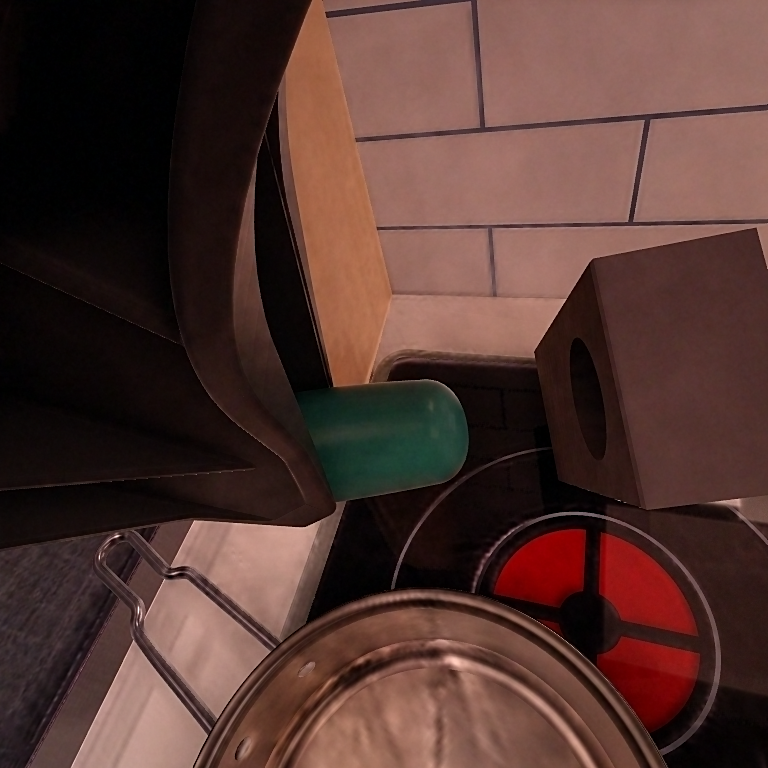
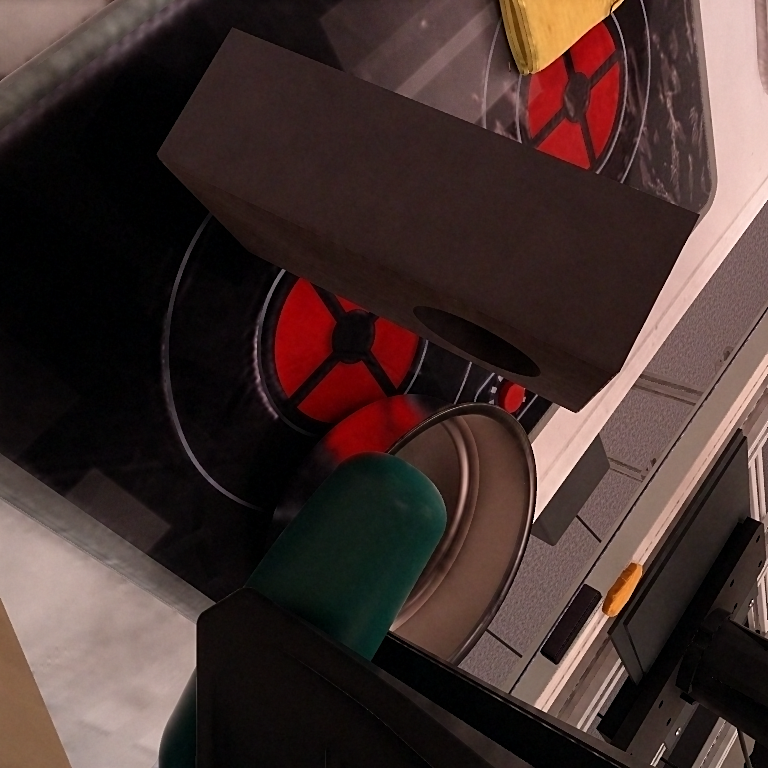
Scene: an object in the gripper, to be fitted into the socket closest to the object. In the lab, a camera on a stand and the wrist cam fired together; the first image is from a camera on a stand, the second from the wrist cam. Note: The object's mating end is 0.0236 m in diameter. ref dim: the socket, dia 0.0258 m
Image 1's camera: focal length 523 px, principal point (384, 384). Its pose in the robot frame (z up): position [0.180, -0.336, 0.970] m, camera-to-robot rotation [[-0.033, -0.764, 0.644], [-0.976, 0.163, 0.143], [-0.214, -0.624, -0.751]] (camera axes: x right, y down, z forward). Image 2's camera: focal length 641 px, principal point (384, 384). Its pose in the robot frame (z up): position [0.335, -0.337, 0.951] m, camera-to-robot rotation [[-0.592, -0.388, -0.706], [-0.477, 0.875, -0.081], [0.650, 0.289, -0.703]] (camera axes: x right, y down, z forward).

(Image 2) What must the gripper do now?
Tilt the object's tail end 3 deg to the right, pivoting on its leading end. Shift the object 1.9 mm toward the viewer. Then guide it straight in.
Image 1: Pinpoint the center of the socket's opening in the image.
(586, 398)
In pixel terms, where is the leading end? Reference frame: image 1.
(467, 426)
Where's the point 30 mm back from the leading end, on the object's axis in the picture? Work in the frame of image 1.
(334, 445)
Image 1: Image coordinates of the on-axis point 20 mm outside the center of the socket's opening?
(489, 413)
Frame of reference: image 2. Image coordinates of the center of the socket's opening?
(475, 342)
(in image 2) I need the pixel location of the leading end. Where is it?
(410, 464)
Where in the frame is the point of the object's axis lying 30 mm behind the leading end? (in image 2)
(322, 608)
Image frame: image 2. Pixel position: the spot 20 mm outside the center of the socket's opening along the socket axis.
(423, 439)
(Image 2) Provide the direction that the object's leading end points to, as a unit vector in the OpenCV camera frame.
[0.52, -0.85, 0.08]
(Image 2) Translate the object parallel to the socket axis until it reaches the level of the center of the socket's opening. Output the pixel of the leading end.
(474, 344)
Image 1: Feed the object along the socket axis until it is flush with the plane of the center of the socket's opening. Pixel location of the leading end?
(587, 407)
